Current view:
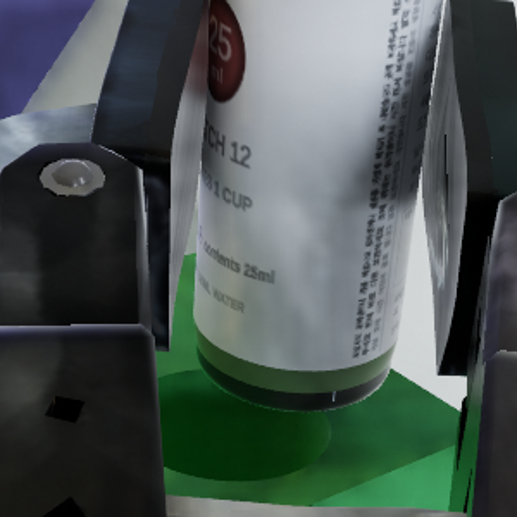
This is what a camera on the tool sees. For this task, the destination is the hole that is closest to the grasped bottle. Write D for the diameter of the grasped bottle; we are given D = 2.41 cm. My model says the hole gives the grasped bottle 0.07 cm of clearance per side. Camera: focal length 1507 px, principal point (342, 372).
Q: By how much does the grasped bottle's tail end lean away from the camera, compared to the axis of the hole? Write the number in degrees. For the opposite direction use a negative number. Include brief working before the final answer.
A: If it were straight, the grasped bottle would be seen about 61° from end-on
It's seen about 59° from end-on
Its tail end leans 61 - 59 = 2° towards the camera, so its leading end points away from the camera
Answer: -2
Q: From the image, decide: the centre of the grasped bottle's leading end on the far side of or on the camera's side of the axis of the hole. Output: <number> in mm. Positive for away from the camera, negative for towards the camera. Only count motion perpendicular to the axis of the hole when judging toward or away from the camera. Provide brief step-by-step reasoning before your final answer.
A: Leading end at (292, 367), hole at (226, 421)
Gap along the axis ≈ 7.8 mm
Pushed straight in, it lands at (286, 423)
Its miss has a component of 4.9 px away from the camera
Scale that way ≈ 4.33 px/mm
Offset = 4.9 / 4.33 = 1.1 mm
Answer: 1.1
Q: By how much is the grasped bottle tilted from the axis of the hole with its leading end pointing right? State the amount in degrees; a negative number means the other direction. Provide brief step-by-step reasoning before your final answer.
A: Leading end at (292, 367)
30 mm back along its center line: (314, 132)
If it were straight, that would be at (320, 129)
The difference has a component of 6.0 px left
At about 9.18 px/mm, that's 6.0 / 9.18 = 0.7 mm
Its tail end leans asin(0.7 / 30) = 1° that way, so its leading end points right
Answer: 1
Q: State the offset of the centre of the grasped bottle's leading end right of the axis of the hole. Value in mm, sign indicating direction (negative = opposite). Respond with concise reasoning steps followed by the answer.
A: Leading end at (292, 367), hole at (226, 421)
Gap along the axis ≈ 7.8 mm
Pushed straight in, it lands at (286, 423)
Its miss has a component of 59.6 px right
Scale that way ≈ 8.28 px/mm
Offset = 59.6 / 8.28 = 7.2 mm
Answer: 7.2
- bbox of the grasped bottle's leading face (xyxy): [196, 320, 387, 420]
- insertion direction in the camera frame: [-0.12, 0.86, 0.49]
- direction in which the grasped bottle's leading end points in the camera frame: [-0.10, 0.85, 0.52]
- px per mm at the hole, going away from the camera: 4.4
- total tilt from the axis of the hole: 2°
